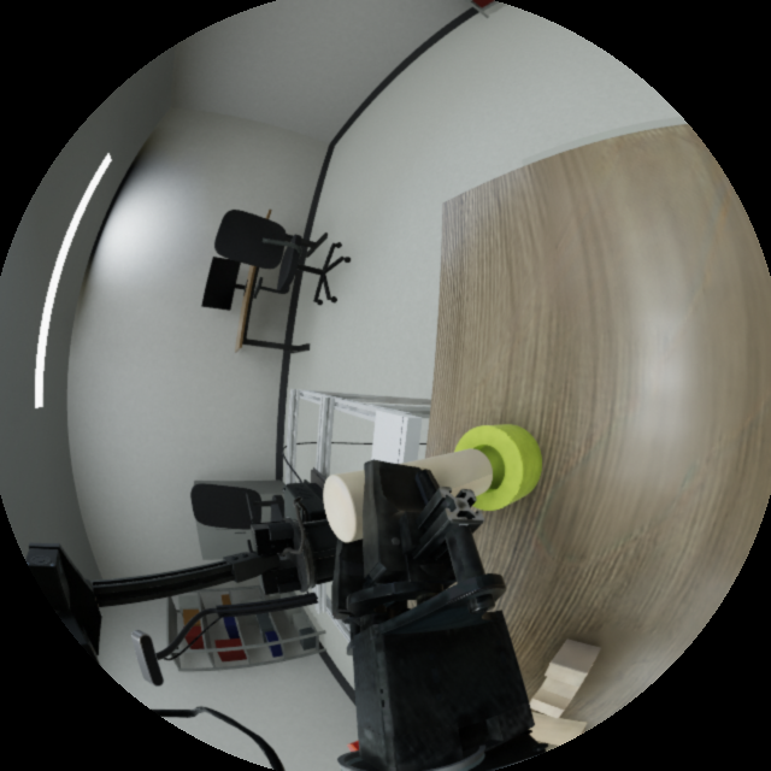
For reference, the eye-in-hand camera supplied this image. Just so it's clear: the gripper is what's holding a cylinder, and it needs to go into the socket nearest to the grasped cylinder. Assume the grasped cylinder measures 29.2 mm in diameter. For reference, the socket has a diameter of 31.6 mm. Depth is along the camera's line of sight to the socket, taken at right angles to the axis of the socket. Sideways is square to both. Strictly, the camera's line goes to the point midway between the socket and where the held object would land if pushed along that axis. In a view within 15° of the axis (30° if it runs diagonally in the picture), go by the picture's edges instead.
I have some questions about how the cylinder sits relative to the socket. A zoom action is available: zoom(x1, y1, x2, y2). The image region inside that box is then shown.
zoom(330, 380, 580, 630)
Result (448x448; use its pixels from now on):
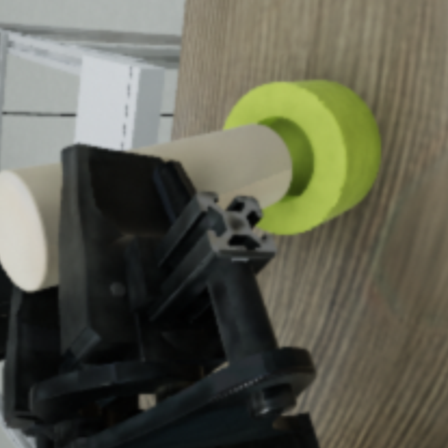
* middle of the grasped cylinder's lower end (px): (257, 165)
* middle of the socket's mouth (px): (276, 160)
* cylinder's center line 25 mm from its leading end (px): (208, 181)
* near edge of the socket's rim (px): (313, 150)
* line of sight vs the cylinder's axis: 38°
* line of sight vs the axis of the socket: 36°
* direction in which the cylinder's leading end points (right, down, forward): [0.81, 0.02, 0.59]
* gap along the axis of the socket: 11.2 mm
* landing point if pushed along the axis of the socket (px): (276, 160)
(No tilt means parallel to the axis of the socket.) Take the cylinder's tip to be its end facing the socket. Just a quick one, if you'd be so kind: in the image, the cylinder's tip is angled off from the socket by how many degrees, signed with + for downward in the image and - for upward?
-3°
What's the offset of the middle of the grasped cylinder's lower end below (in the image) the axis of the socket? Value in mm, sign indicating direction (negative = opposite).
0.2
